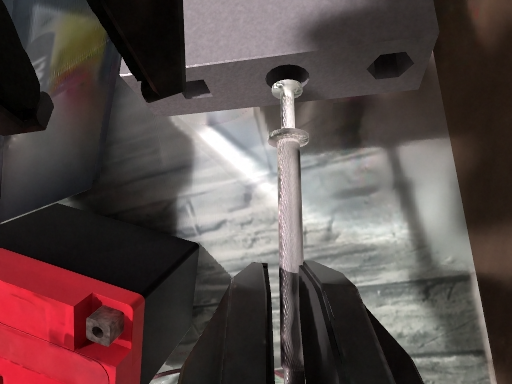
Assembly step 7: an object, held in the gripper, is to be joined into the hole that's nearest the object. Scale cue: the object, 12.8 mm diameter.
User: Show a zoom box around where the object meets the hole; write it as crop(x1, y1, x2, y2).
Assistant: crop(190, 0, 420, 230)
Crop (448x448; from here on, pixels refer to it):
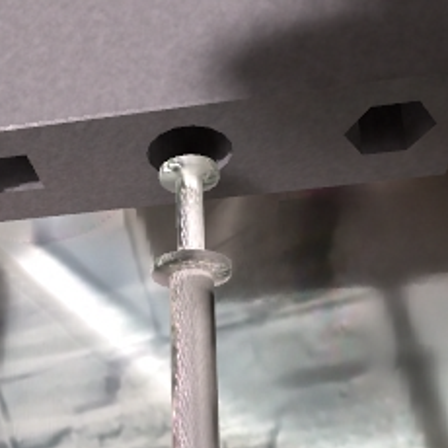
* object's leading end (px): (189, 171)
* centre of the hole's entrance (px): (189, 153)
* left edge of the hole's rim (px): (146, 155)
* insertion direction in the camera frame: [0.00, -0.95, 0.32]
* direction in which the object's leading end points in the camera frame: [0.00, -0.96, 0.26]
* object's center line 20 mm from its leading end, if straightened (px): (192, 279)
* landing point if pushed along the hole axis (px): (188, 165)
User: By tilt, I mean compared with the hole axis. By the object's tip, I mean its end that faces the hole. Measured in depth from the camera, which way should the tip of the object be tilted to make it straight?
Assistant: Away from the camera
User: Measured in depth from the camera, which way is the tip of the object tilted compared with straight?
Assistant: Toward the camera
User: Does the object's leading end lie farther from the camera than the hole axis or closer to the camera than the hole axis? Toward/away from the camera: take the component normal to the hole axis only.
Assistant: farther
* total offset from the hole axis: 0.33 cm
